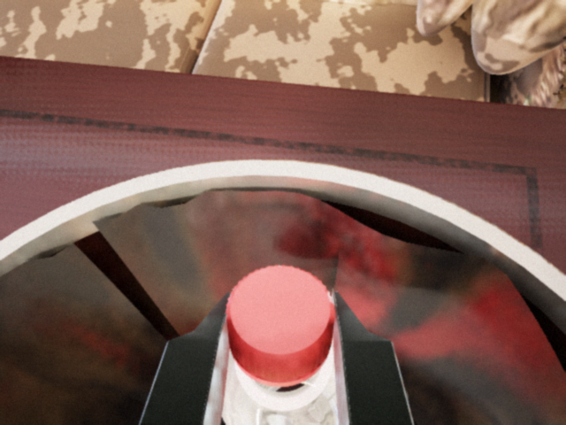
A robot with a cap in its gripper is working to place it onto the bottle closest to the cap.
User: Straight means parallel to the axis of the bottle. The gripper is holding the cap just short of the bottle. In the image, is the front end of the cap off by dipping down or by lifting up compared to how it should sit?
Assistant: down
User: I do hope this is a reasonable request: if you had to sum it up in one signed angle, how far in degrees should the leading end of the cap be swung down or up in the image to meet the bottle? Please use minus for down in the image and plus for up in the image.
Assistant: +12°
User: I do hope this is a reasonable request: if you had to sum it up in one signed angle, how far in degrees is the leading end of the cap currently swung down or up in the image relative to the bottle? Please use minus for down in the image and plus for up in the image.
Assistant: -12°
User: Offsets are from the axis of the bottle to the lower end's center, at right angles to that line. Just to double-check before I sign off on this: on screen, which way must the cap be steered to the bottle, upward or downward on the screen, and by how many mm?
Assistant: Downward, 2 mm
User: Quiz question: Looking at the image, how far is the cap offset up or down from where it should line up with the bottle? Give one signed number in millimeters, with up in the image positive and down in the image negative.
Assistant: +2 mm
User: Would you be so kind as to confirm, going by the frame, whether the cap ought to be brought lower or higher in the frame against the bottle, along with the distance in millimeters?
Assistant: Lower, 2 mm
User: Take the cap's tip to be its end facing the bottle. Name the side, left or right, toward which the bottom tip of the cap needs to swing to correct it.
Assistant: right
